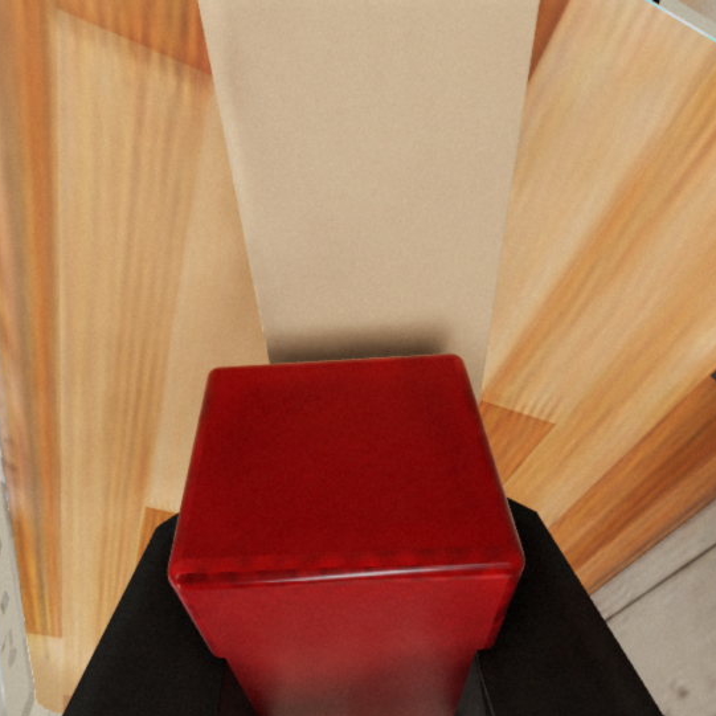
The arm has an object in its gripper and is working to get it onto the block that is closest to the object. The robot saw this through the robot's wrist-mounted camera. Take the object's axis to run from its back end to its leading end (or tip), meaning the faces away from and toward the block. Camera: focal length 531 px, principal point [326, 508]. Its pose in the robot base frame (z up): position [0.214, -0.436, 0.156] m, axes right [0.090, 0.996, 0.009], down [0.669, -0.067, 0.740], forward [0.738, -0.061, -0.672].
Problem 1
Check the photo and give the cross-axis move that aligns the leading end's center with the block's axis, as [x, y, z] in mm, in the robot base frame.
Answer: [-31.1, 5.8, 0.0]
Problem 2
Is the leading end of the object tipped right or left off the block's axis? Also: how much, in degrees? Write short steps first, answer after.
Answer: Leading end at [346, 515]
20 mm back along its center line: [350, 630]
If it were straight, that would be at [351, 626]
The difference has a component of 1.2 px left
At about 7.35 px/mm, that's 1.2 / 7.35 = 0.2 mm
Its back end leans asin(0.2 / 20) = 1° that way, so its leading end points right
Answer: right, 1°
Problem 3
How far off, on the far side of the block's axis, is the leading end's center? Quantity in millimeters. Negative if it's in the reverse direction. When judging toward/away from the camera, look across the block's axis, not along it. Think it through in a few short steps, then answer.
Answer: Leading end at [346, 515], block at [376, 314]
Gap along the axis ≈ 5.1 mm
Pushed straight on, it lands at [345, 492]
Its miss has a component of 170.3 px farther from the camera
Scale that way ≈ 5.5 px/mm
Offset = 170.3 / 5.5 = 31.0 mm
Answer: 31.0
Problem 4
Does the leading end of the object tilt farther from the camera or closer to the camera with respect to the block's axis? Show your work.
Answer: Leading end at [346, 515]
20 mm back along its center line: [350, 630]
If it were straight, that would be at [351, 626]
The difference has a component of 4.3 px farther from the camera
At about 3.72 px/mm, that's 4.3 / 3.72 = 1.2 mm
Its back end leans asin(1.2 / 20) = 3° that way, so its leading end points closer to the camera
Answer: closer
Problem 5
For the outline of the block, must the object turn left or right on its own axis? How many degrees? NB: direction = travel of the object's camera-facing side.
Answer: left, 1°
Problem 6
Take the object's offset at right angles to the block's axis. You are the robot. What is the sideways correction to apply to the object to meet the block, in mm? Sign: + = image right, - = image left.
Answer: +6.3 mm
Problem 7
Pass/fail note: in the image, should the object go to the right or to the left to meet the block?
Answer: To the right
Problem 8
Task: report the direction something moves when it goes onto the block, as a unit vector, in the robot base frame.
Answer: [0.00, 0.00, -1.00]
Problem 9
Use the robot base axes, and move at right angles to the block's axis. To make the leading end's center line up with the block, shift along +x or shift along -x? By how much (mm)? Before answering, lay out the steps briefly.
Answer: Move right ≈ 6.3 mm, along [-0.02, 1.00, 0.00]
Move farther from the camera ≈ -31.0 mm, along [1.00, 0.02, 0.00]
x: 6.3 × -0.02 + -31.0 × 1.0 = -31.1 mm
Answer: -x, 31.1 mm
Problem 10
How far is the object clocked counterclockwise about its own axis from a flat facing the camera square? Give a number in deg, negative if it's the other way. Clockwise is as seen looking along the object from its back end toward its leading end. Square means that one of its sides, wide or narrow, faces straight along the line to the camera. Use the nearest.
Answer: 2
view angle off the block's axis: 28°
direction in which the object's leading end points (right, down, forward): [-0.01, -0.78, 0.63]
